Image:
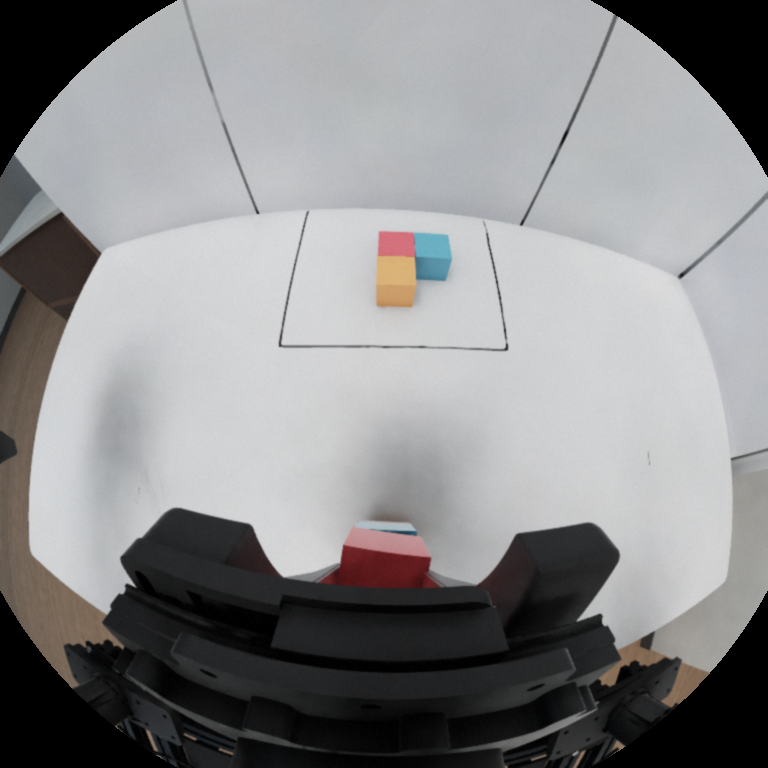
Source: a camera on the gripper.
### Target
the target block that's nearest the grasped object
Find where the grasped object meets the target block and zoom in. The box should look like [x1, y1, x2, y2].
[320, 460, 470, 610]
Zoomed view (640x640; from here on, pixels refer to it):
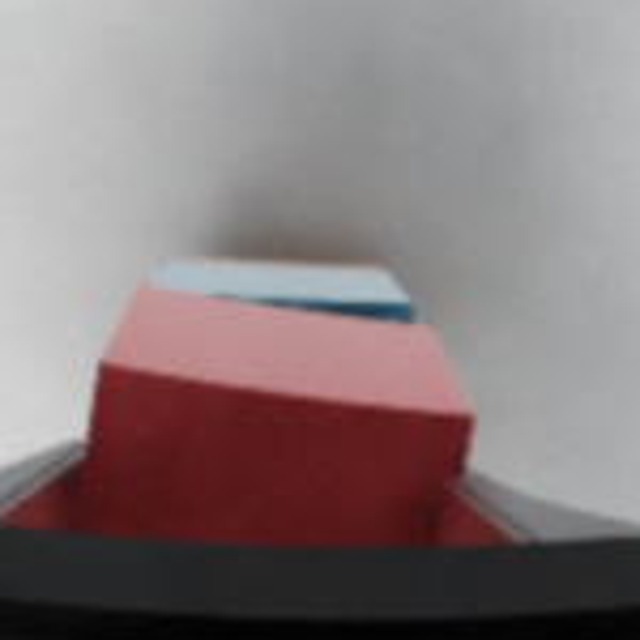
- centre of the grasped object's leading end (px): [260, 441]
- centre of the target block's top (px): [273, 423]
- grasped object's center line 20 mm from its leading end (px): [259, 493]
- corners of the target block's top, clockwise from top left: [145, 288], [415, 302], [398, 547], [131, 535]
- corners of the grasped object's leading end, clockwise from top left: [136, 282], [431, 326], [380, 582], [95, 541]
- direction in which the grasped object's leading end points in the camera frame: [0.00, 0.25, 0.97]
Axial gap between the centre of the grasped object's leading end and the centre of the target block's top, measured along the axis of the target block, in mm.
Can't tell exactly when looking along the axis: roughly 3 to 24 mm. A side view would help.
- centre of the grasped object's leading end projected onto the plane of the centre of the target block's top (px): [259, 410]
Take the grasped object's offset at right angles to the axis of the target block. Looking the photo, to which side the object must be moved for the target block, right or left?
Right
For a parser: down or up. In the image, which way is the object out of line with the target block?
up
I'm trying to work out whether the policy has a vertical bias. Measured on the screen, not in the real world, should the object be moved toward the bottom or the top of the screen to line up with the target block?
Bottom
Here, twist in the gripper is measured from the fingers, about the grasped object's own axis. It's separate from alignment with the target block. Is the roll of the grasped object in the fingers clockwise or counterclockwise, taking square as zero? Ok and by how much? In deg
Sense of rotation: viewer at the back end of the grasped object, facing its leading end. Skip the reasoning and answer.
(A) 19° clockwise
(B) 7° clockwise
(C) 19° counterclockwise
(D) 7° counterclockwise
B
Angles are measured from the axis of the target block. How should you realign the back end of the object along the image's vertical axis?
Tilt it up
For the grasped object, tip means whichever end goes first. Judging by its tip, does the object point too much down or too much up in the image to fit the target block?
up
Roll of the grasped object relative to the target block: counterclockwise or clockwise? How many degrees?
6° clockwise
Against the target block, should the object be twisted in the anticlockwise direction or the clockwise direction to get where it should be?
anticlockwise
